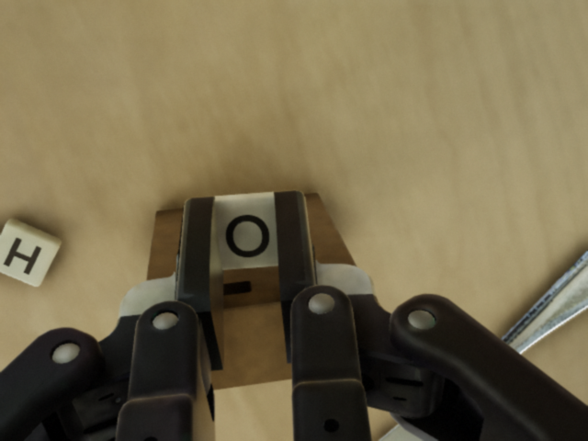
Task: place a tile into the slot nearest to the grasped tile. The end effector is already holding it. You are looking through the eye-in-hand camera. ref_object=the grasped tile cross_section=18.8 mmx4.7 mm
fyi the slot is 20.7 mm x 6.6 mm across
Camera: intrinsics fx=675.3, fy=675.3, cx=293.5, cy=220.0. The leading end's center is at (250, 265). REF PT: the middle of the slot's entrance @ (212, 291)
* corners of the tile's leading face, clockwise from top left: (214, 264), (286, 258), (287, 266), (213, 272)
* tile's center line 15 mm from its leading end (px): (245, 210)
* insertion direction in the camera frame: [0.07, 0.93, 0.37]
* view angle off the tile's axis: 66°
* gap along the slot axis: 7.0 mm
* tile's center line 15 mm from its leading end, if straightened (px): (244, 211)
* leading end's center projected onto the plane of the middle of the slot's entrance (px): (253, 289)
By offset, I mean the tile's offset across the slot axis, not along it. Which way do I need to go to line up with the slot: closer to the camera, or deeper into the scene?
Deeper into the scene.
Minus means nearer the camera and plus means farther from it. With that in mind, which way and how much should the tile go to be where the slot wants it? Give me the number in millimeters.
+2.1 mm
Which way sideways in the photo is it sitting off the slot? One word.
right
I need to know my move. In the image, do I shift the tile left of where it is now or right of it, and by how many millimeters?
Left of it, 10.6 mm
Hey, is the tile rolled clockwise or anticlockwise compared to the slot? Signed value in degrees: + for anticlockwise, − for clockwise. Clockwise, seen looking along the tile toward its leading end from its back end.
-6
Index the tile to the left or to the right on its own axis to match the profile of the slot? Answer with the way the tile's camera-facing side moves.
right
